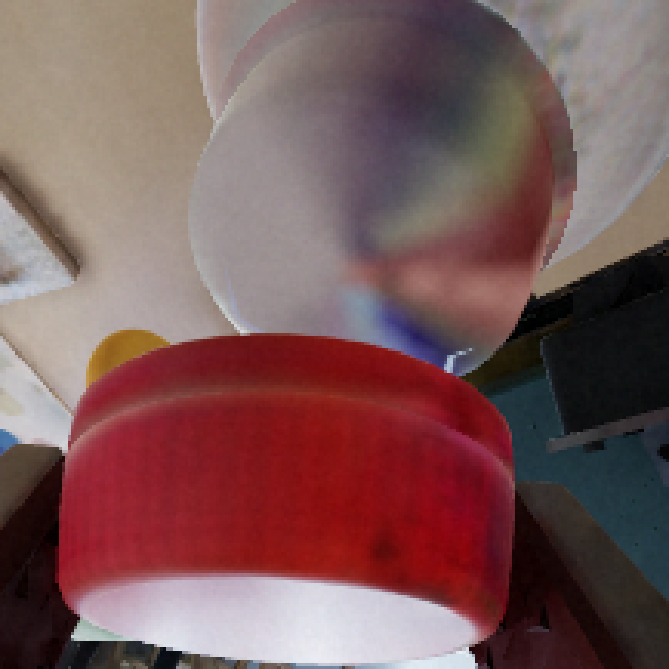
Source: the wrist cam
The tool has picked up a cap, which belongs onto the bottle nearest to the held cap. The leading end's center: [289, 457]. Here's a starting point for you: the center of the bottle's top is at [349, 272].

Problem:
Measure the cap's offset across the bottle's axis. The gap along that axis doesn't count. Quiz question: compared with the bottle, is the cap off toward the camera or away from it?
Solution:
Away from it
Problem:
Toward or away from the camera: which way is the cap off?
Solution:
Away from the camera
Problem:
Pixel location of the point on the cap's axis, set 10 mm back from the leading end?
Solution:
[282, 555]
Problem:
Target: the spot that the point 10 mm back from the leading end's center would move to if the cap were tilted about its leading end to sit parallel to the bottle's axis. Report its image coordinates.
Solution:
[254, 543]
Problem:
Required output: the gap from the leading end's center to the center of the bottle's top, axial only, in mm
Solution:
20.3
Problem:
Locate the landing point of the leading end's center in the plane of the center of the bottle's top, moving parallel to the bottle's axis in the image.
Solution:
[348, 310]
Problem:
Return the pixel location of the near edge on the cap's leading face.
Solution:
[350, 335]
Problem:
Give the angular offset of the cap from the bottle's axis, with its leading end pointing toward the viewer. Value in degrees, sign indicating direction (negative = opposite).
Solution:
6
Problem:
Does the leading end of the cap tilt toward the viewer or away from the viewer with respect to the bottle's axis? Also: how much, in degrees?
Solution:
6° toward
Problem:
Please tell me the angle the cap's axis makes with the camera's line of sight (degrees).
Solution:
65
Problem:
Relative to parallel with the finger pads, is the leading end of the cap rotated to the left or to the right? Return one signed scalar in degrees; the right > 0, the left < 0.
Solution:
0
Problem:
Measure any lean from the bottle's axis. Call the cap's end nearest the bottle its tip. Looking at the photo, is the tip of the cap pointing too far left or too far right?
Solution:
It's pointing too far left.
